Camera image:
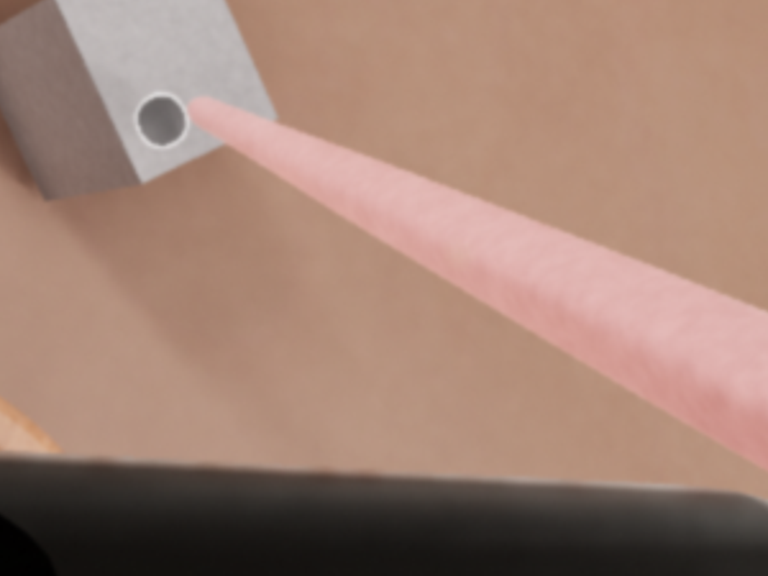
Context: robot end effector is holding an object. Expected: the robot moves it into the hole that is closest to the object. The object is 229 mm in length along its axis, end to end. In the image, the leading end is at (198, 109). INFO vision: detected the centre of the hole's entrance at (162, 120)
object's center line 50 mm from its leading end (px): (289, 154)
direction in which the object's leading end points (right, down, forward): [-0.32, -0.17, 0.93]
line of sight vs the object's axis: 13°
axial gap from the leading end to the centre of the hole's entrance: 17 mm
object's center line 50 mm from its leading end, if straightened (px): (336, 71)
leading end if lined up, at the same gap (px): (198, 110)
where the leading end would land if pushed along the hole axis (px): (162, 119)

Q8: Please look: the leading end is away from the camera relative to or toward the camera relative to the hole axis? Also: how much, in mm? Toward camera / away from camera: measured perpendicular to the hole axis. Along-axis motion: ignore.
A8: 0 mm

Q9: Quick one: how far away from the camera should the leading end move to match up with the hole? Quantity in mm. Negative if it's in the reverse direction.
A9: 0

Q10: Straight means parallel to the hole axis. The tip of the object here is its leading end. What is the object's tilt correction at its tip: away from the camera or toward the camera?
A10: The tip needs 9° toward the camera.

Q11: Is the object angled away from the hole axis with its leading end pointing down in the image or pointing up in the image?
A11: up

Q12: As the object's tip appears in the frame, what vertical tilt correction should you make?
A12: Tip tilted down
